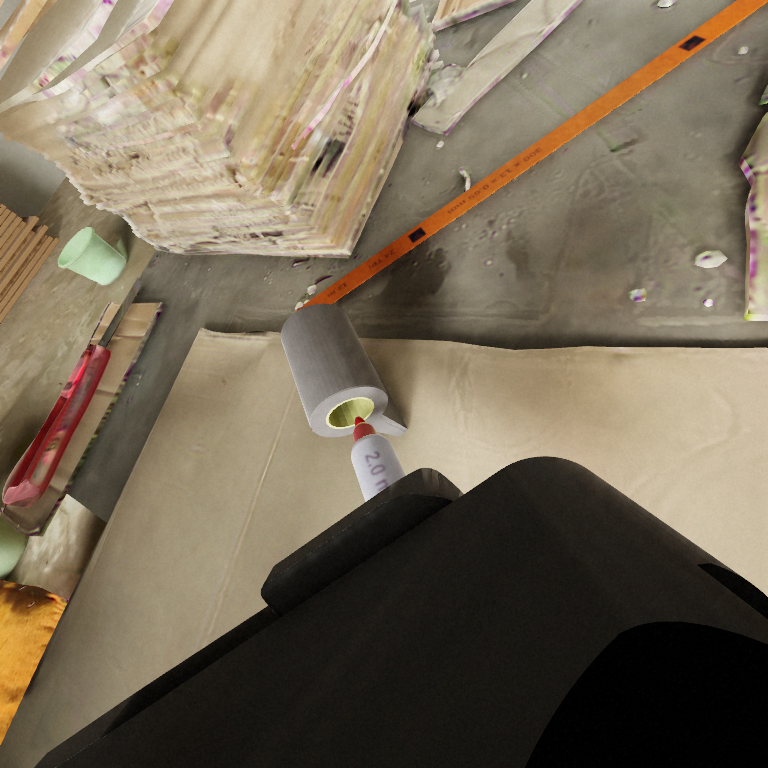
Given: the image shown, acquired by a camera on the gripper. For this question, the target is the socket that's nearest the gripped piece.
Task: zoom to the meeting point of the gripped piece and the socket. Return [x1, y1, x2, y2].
[290, 350, 440, 500]
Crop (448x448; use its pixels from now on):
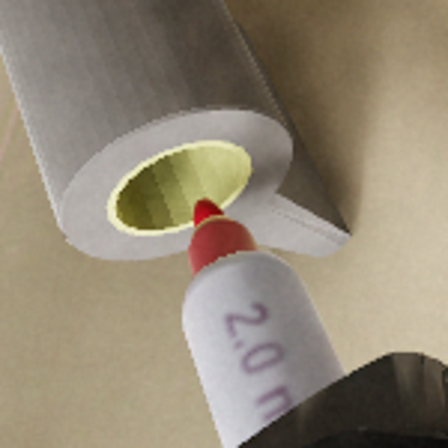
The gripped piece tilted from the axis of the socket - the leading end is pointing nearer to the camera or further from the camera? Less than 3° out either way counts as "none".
further
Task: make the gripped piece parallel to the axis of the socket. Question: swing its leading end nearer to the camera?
yes
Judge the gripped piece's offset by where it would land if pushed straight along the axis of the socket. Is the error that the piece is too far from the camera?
Yes
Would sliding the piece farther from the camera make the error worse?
Yes
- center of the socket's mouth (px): (180, 190)
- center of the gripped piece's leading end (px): (202, 202)
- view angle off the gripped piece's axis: 44.9°
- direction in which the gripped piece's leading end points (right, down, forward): [-0.32, -0.59, 0.74]
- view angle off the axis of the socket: 58.8°
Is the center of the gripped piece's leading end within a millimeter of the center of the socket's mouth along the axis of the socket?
yes
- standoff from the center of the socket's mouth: 0.3 mm
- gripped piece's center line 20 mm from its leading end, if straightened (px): (255, 326)
